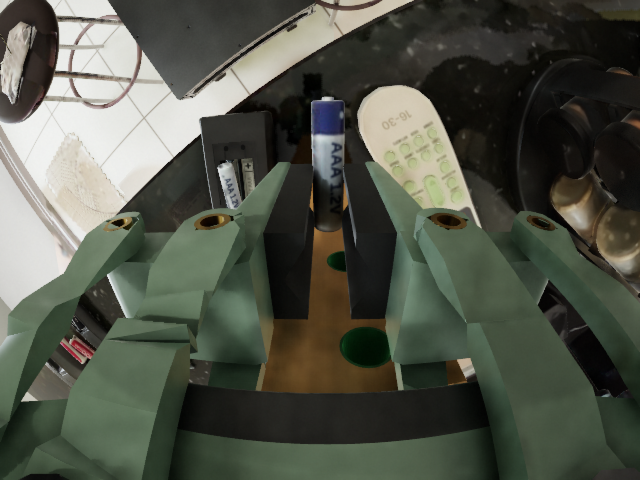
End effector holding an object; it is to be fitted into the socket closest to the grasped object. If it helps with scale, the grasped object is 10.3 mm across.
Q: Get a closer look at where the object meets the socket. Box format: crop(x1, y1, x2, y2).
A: crop(260, 120, 460, 320)
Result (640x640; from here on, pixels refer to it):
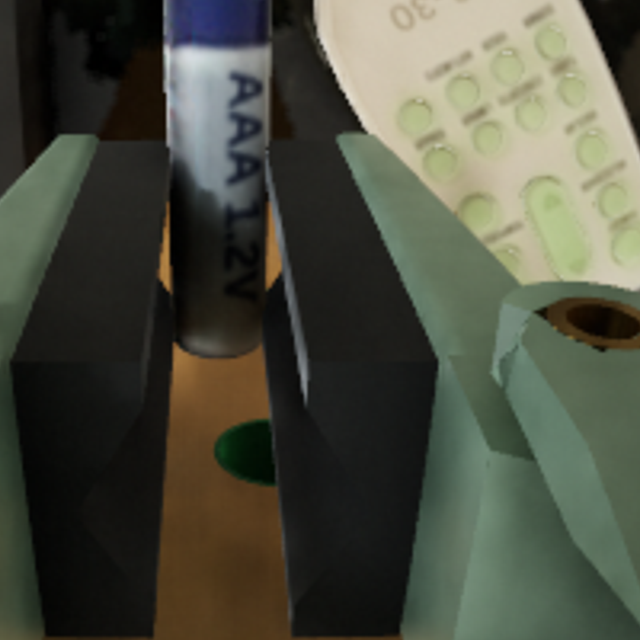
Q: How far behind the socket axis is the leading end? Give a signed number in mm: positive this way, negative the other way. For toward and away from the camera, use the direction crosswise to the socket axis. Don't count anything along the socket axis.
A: 2
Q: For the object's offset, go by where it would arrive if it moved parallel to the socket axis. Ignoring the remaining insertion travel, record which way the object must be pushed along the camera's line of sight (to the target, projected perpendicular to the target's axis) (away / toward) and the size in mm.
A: Toward, 2 mm
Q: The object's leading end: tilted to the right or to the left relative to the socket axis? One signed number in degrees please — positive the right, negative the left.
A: 0
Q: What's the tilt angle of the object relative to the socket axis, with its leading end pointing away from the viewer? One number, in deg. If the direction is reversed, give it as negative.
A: 0
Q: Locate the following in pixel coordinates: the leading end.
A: (218, 342)
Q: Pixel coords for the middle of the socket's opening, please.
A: (277, 450)
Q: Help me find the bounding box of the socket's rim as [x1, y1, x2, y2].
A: [220, 421, 334, 483]
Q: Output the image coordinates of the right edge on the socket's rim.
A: (334, 452)
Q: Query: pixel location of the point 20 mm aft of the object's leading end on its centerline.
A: (218, 167)
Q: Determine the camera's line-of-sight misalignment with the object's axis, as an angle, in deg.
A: 63°
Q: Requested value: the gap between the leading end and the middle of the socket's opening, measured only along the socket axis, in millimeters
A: 13 mm
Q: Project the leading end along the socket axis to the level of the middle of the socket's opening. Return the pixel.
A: (217, 439)
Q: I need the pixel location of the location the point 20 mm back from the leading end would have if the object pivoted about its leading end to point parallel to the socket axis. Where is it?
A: (219, 167)
